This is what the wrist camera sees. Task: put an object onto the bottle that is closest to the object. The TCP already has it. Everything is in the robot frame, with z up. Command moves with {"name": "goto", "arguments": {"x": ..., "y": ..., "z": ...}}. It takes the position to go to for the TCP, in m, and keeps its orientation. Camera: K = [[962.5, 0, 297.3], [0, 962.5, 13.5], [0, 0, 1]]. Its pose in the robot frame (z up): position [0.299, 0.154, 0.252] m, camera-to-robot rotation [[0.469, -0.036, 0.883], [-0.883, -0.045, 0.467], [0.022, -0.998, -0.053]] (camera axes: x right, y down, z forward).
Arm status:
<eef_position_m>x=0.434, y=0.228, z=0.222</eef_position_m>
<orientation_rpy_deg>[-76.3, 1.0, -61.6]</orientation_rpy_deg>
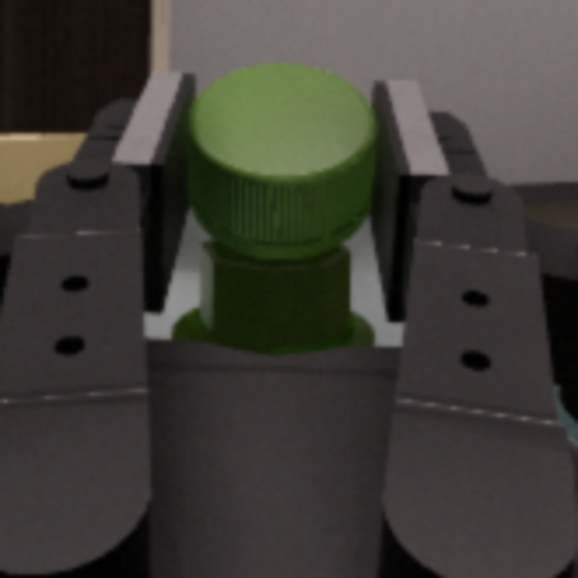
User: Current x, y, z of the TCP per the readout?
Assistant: x=0.434, y=0.228, z=0.222
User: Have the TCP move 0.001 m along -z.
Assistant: {"name": "goto", "arguments": {"x": 0.434, "y": 0.228, "z": 0.221}}
